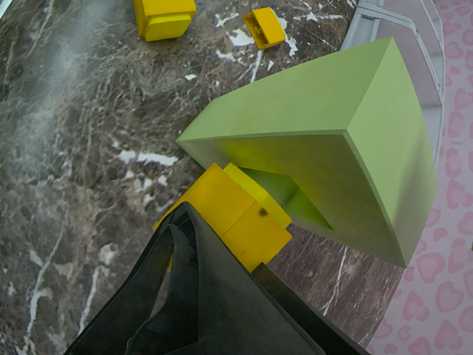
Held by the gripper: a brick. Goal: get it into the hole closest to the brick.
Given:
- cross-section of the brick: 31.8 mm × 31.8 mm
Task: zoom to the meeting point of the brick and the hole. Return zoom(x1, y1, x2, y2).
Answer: zoom(150, 70, 410, 330)
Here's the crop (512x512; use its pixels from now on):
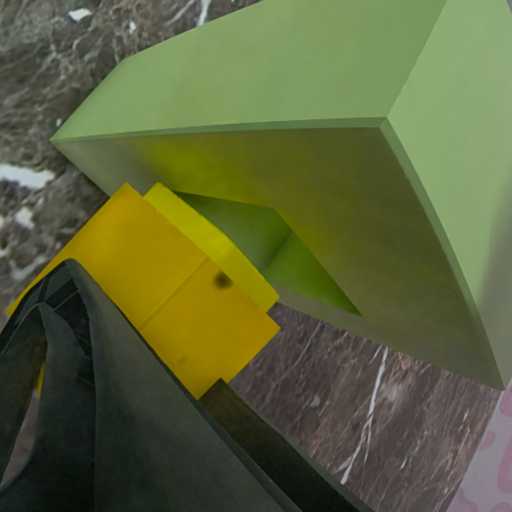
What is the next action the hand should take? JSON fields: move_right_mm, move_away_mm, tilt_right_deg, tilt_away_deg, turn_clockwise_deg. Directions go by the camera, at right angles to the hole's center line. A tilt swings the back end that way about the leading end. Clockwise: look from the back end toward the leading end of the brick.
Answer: {"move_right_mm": 9.2, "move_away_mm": 3.7, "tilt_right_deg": 8, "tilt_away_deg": -9, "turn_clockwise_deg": -14}
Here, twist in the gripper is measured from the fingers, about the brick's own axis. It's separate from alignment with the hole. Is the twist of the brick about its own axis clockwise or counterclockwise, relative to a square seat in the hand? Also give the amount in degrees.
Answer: 13° clockwise
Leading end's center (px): (219, 239)
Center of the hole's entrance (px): (264, 251)
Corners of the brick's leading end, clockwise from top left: (153, 176), (226, 234), (284, 301), (214, 242)
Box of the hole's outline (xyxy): [168, 189, 364, 317]
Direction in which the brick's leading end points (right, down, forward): [0.69, -0.72, 0.04]
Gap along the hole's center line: 4 mm
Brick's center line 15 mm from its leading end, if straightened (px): (175, 298)
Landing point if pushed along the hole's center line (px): (231, 222)
